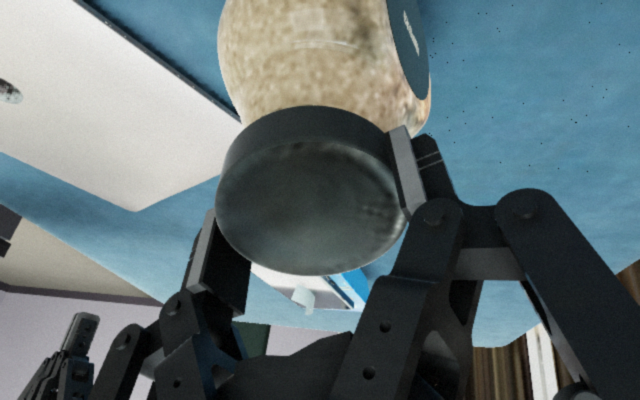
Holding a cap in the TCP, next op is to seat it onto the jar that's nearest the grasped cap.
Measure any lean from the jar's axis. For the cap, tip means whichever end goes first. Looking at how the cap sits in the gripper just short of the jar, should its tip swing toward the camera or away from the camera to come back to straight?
Its tip should swing 18° toward the camera.
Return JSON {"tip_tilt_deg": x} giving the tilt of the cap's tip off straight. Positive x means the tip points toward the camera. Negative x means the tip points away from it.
{"tip_tilt_deg": -18}
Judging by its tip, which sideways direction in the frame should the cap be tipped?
Right
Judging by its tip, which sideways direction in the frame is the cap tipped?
Left
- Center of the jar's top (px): [317, 153]
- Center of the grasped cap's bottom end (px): [312, 183]
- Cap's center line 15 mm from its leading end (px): [312, 212]
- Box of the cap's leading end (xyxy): [222, 104, 401, 241]
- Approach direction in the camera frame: [0.13, -0.87, 0.48]
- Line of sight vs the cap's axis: 41 deg
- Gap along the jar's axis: 13 mm
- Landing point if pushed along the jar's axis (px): [317, 153]
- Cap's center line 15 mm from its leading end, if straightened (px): [306, 219]
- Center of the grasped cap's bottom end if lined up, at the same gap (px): [313, 182]
